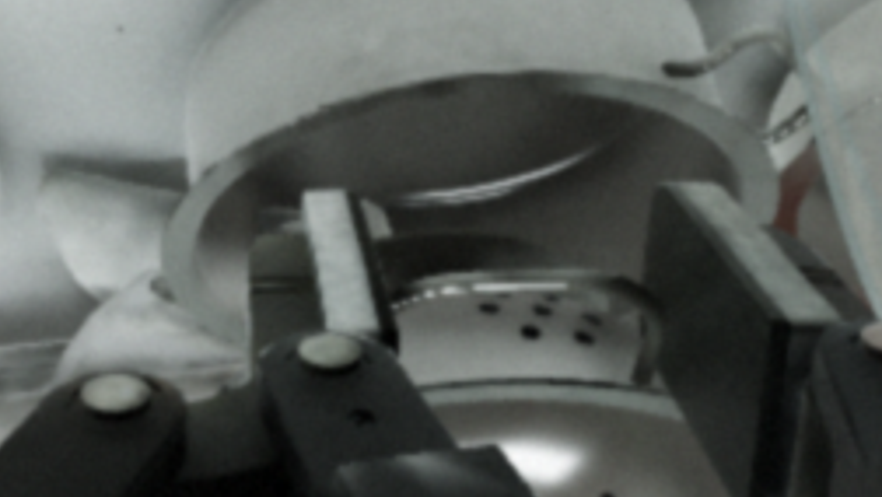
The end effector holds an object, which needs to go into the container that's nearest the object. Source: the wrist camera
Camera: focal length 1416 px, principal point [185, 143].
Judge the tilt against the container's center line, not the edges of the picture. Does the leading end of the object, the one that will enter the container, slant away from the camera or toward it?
away
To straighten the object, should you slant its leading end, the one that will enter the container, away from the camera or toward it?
toward
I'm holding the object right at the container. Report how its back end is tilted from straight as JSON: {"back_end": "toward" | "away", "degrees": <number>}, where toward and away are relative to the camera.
{"back_end": "toward", "degrees": 9}
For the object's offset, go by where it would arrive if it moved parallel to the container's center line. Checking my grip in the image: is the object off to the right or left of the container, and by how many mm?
Left, 7.2 mm
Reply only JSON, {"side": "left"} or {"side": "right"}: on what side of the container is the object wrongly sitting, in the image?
{"side": "left"}
